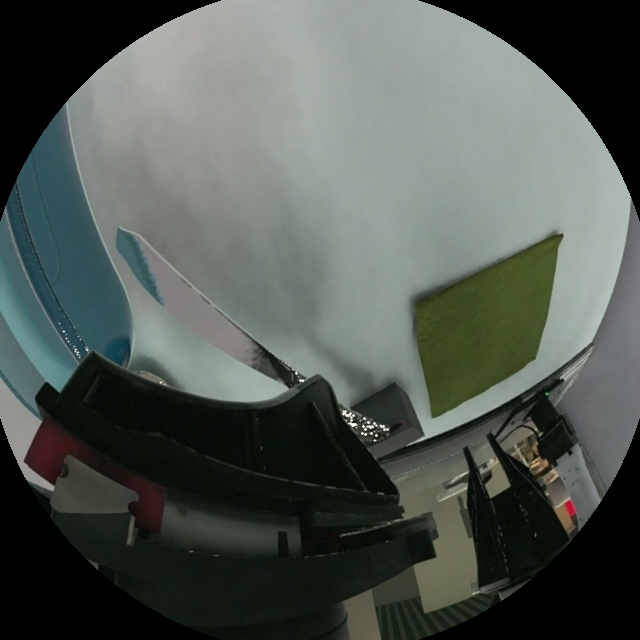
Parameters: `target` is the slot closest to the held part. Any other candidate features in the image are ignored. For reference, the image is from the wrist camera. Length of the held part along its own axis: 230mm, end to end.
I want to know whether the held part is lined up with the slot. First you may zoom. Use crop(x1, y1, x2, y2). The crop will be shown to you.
crop(320, 390, 430, 500)
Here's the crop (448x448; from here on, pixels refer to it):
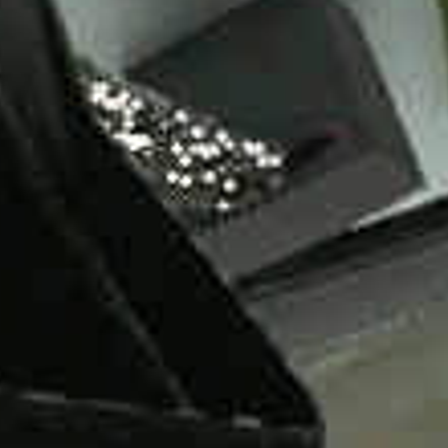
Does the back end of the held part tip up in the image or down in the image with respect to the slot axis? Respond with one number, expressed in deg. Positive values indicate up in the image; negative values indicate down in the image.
0
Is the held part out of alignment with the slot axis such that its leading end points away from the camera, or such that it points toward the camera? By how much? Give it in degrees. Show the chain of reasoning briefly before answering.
If it were straight, the held part would be seen about 31° from end-on
It's seen about 33° from end-on
Its back end leans 33 - 31 = 2° away from the camera, so its leading end points toward the camera
So: toward, 2°
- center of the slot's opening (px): (281,165)
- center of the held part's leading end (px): (261,194)
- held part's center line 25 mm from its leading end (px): (200,161)
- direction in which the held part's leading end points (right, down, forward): [0.66, 0.61, 0.44]
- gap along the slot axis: 0.8 mm
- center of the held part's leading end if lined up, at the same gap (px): (280,164)
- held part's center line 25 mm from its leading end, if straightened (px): (204,163)
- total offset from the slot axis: 7.5 mm
